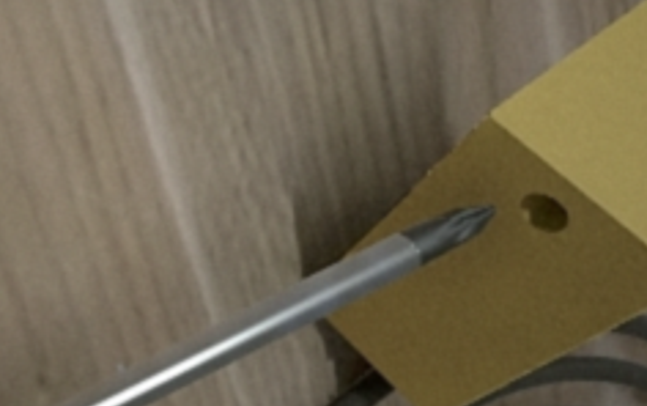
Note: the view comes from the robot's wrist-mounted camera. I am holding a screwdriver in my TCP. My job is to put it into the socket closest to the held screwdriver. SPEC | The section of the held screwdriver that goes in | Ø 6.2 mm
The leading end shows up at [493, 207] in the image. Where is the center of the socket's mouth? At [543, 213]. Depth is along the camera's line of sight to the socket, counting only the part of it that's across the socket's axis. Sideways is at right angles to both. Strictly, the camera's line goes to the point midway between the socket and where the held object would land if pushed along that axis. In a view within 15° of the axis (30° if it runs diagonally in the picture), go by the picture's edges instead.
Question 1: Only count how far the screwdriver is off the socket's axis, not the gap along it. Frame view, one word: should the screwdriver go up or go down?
down
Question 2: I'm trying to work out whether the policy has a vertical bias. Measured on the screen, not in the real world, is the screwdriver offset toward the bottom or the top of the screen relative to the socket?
Top
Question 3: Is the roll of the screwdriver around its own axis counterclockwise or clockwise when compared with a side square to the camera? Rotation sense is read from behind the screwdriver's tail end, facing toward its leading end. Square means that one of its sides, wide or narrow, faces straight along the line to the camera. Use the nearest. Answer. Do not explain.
Clockwise
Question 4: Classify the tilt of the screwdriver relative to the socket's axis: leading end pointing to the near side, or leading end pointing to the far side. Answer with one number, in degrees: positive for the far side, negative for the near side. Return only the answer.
-9
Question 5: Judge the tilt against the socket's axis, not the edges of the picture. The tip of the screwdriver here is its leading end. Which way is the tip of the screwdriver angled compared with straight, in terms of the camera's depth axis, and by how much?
Toward the camera, 9°
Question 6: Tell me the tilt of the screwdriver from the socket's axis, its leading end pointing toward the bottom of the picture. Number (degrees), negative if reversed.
10
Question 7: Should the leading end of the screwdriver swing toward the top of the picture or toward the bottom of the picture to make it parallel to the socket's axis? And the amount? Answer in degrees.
10° up
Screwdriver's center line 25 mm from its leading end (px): [348, 280]
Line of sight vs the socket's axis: 47°
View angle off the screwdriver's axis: 58°
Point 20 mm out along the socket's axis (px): [453, 282]
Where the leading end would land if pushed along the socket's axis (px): [515, 190]
